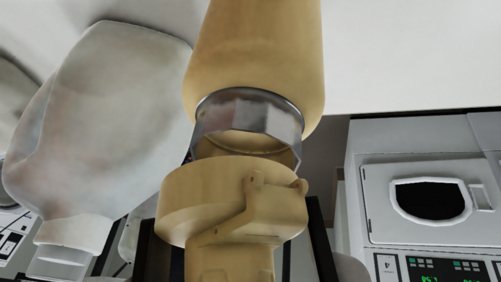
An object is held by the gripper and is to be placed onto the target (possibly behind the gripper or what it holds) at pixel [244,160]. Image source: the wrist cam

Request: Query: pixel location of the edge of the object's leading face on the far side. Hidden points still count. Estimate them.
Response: (229, 217)
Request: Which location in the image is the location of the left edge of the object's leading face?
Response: (160, 192)
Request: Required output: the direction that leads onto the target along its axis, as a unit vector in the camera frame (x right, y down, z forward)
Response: [0.11, -0.84, 0.53]
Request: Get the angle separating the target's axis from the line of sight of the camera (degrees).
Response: 62
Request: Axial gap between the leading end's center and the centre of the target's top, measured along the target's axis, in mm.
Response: 22 mm
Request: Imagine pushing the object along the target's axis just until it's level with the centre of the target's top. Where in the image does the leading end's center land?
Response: (237, 155)
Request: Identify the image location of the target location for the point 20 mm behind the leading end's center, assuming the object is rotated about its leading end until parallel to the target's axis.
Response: (225, 232)
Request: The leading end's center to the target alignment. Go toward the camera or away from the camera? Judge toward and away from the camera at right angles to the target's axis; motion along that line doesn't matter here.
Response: away
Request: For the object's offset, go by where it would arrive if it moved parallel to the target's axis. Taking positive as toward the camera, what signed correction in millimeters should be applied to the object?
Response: -5 mm
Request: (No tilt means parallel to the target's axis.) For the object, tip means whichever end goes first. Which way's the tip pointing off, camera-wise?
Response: Away from the camera.
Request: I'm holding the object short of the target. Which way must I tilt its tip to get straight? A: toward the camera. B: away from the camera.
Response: A
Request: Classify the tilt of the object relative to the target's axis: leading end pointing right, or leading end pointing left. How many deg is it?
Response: 9° left
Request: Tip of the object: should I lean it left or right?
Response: Right.
